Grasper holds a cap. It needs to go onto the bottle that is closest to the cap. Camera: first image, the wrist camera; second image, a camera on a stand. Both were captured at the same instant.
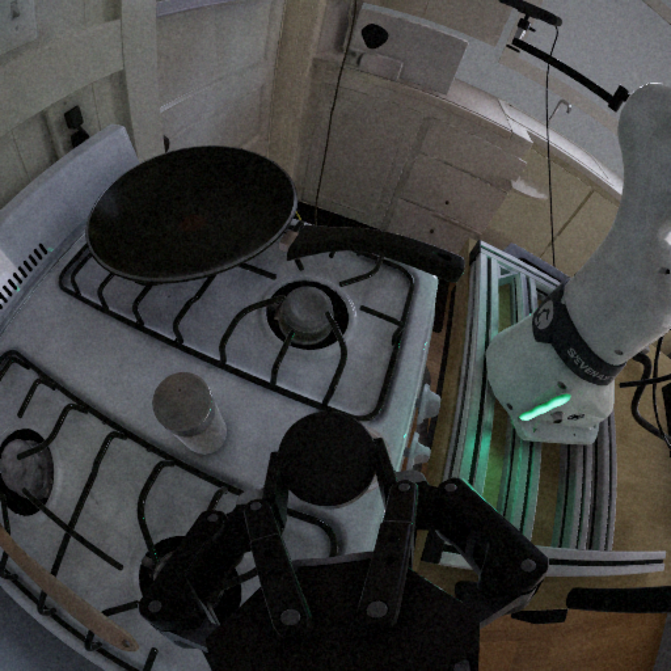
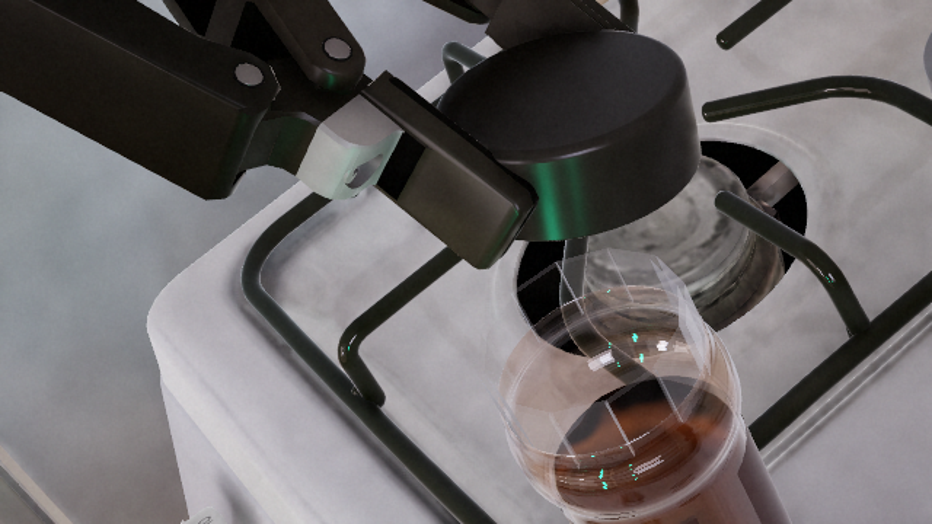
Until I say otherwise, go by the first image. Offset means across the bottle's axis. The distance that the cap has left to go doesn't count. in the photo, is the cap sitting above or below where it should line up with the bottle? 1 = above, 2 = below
2

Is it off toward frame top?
No

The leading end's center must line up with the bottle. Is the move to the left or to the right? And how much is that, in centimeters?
2.44 cm right

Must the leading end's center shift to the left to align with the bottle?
No

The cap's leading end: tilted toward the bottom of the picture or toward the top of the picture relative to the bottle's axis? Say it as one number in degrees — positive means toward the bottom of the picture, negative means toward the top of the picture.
+3

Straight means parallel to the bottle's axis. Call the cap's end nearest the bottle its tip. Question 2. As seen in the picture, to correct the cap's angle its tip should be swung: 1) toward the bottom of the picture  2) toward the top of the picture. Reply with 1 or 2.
2

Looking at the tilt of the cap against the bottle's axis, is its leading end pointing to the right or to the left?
Right

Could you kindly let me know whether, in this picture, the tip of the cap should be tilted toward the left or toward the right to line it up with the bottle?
The tip should be tilted toward the left.

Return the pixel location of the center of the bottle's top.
(363, 454)

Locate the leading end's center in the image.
(329, 464)

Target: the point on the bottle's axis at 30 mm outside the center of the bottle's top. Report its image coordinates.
(378, 443)

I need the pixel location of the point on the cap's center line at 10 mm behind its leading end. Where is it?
(327, 460)

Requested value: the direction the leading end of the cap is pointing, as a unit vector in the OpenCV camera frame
[0.04, 0.56, 0.83]

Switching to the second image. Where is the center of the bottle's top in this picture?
(579, 329)

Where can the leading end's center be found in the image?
(575, 170)

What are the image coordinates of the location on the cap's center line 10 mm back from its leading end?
(566, 127)

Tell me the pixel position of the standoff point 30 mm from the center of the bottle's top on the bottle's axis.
(521, 221)

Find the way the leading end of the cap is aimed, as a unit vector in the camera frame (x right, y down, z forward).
[0.22, 0.81, 0.54]

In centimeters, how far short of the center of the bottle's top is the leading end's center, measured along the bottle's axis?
1.79 cm

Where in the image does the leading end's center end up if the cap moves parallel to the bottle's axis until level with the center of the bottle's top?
(606, 233)

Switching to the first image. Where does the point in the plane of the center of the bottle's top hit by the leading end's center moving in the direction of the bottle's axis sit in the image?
(324, 468)

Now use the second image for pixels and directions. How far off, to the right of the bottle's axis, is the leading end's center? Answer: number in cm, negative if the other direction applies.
+1.36
